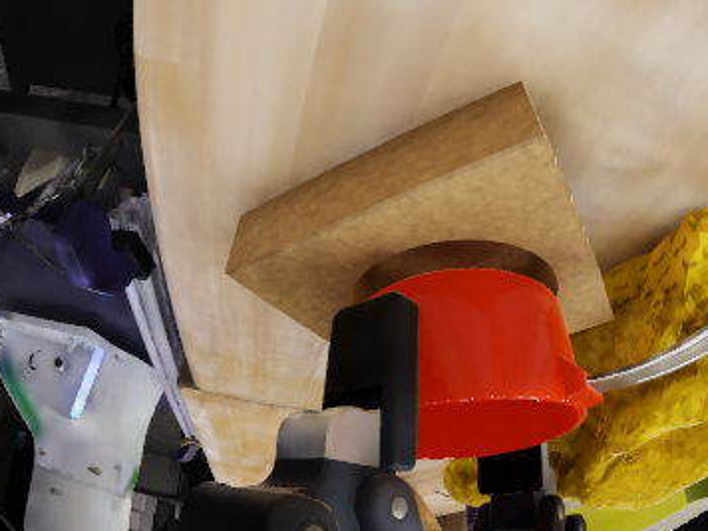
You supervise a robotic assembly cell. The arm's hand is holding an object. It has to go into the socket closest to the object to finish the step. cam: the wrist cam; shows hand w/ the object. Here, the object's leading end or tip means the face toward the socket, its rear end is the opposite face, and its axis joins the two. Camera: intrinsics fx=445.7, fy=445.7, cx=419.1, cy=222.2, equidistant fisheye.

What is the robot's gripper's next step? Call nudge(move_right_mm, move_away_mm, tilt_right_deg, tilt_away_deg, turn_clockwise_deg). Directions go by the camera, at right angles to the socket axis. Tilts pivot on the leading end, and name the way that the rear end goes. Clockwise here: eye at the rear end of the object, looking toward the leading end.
nudge(0.0, -0.3, 0, 0, 0)
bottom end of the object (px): (457, 325)
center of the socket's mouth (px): (455, 306)
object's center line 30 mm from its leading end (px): (465, 425)
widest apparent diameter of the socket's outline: 209 px
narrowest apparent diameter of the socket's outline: 109 px
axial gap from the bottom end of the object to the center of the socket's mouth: 6 mm
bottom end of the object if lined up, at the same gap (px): (456, 324)
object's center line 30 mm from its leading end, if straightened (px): (465, 425)
